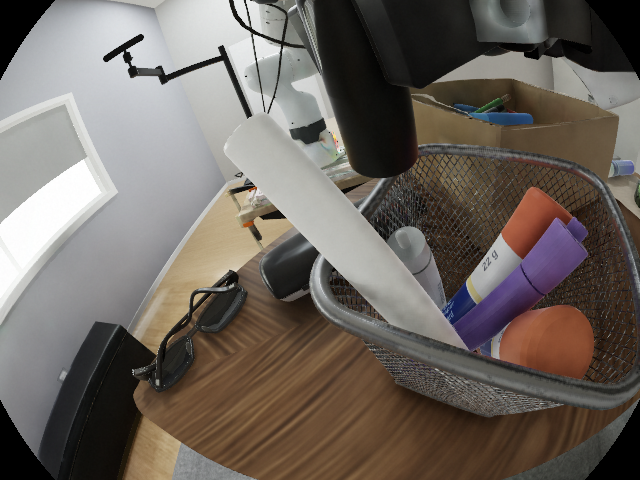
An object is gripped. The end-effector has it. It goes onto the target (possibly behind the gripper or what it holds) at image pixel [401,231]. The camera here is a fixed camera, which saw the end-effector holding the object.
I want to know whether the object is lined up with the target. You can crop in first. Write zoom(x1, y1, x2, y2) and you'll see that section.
zoom(230, 20, 510, 300)
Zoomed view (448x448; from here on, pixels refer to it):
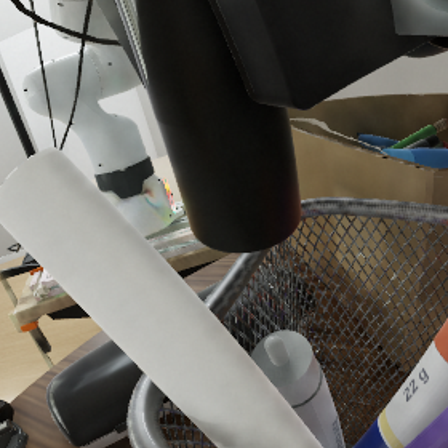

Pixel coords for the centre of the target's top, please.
(273, 338)

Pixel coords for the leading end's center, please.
(245, 214)

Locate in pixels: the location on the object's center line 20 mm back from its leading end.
(219, 103)

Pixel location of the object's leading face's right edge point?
(301, 207)

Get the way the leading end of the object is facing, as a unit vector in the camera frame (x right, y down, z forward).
[0.32, 0.53, 0.79]

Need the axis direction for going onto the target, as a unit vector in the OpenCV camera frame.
[0.28, 0.74, 0.62]

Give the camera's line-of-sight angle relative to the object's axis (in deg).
52

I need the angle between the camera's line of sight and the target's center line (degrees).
49

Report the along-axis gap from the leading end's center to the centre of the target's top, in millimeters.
28.1

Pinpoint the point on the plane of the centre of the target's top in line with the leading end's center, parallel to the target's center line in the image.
(264, 344)

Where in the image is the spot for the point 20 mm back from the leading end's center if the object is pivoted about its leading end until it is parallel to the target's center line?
(218, 94)

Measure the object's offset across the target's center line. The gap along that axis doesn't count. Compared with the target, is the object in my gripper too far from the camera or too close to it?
It's too close to the camera.

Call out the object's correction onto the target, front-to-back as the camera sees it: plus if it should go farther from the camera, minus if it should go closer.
+1.3 mm

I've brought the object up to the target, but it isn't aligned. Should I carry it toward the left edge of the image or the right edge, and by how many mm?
The right edge, 1.9 mm

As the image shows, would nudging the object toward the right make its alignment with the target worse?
No

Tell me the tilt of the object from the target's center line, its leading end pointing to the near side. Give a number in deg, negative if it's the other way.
-16
